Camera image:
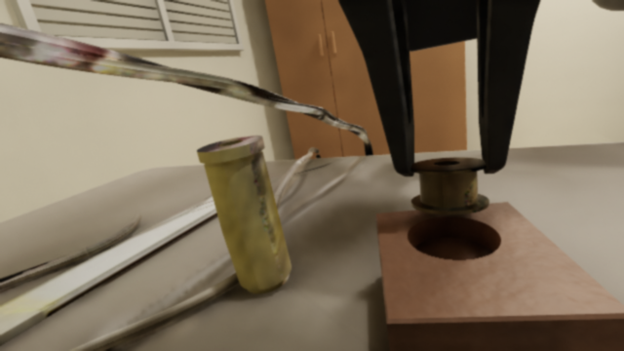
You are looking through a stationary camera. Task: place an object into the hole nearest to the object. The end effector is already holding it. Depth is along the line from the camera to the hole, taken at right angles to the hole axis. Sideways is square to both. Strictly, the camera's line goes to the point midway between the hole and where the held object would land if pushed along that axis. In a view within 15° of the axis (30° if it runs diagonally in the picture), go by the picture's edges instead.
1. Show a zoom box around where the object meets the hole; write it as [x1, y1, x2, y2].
[380, 140, 540, 300]
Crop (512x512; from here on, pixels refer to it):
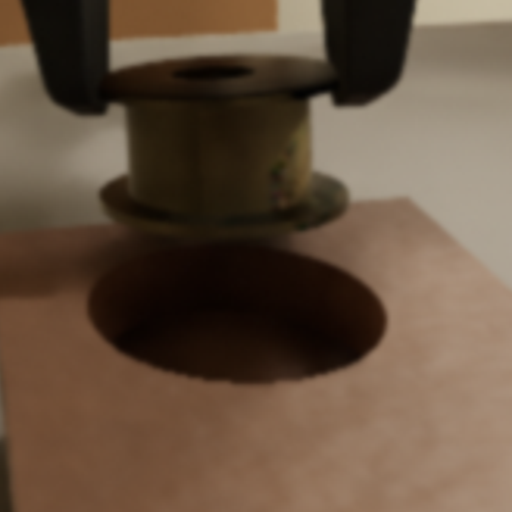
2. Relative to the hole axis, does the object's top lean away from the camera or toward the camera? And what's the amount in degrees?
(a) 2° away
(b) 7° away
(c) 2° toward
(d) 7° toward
b
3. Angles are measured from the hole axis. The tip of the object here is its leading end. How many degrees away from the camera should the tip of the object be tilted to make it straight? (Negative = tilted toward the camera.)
7°
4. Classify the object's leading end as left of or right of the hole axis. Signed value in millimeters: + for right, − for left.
-0.4
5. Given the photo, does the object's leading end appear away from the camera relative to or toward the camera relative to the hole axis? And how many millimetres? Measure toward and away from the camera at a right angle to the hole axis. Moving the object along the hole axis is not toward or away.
away, 9.2 mm
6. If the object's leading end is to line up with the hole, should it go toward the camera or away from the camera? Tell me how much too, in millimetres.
toward, 9.2 mm
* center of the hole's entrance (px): (228, 305)
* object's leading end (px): (218, 201)
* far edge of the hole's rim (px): (225, 244)
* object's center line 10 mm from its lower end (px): (213, 92)
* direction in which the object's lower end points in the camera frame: [0.12, 0.98, 0.18]
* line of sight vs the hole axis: 60°
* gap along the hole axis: 5.3 mm
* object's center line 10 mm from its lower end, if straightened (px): (214, 95)
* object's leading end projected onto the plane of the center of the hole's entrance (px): (220, 254)
